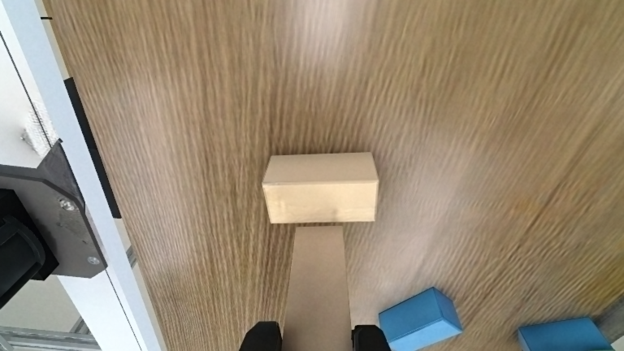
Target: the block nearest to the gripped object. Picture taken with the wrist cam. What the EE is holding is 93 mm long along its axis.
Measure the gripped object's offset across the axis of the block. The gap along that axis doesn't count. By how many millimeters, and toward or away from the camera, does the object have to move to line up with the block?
25 mm toward the camera.
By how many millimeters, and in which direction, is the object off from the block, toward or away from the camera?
25 mm away from the camera
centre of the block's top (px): (321, 203)
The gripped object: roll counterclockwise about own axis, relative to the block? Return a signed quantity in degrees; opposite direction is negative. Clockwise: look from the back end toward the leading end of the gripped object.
1
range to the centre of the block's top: 16.5 cm
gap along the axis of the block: 3 mm
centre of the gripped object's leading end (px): (319, 238)
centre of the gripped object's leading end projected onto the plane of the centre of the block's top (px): (320, 235)
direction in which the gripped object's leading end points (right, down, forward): [0.04, -0.42, 0.91]
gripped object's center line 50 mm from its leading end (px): (318, 307)
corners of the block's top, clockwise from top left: (261, 183), (379, 180), (376, 222), (269, 224)
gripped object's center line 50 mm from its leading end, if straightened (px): (318, 319)
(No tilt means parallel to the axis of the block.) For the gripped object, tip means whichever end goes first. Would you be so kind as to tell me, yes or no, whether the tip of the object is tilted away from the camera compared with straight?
Yes
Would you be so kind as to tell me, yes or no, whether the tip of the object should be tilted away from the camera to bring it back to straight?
No
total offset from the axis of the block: 25 mm
